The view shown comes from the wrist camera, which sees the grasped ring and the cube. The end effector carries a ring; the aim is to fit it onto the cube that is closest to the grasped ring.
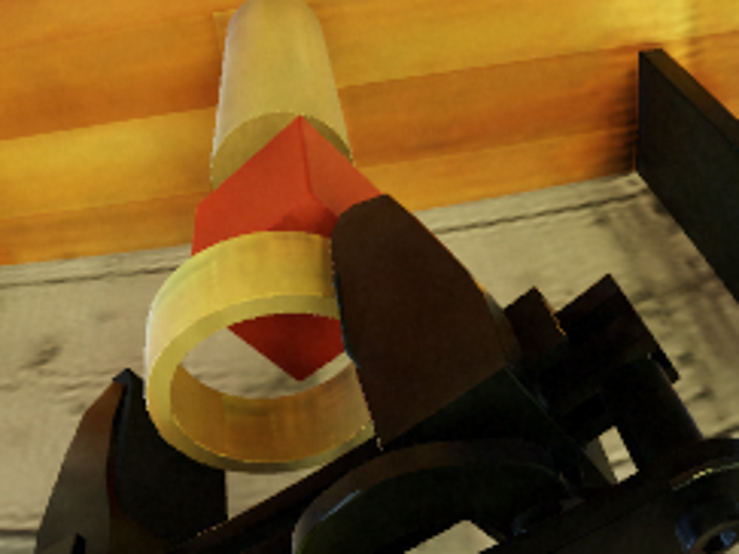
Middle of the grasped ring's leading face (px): (270, 330)
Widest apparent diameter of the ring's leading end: 246 px
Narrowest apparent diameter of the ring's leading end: 178 px
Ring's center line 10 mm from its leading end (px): (277, 372)
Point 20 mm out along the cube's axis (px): (311, 379)
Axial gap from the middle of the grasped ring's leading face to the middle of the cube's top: 0.0058 m
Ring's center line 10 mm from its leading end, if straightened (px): (271, 371)
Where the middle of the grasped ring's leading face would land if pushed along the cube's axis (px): (270, 308)

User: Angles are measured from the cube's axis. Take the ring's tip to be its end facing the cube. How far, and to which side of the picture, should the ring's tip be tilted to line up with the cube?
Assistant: 5° to the right

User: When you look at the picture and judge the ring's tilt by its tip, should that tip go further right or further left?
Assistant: The tip should go further right.

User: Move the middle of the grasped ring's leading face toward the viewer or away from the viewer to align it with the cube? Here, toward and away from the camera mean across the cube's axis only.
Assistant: Toward

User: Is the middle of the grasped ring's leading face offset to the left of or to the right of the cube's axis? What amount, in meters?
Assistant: 0.0060 m left

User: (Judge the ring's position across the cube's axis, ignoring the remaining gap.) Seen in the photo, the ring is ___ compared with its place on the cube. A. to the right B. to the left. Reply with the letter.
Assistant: B

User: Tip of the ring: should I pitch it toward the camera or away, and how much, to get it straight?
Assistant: Away, 3°

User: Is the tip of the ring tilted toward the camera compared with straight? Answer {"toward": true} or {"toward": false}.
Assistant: {"toward": true}
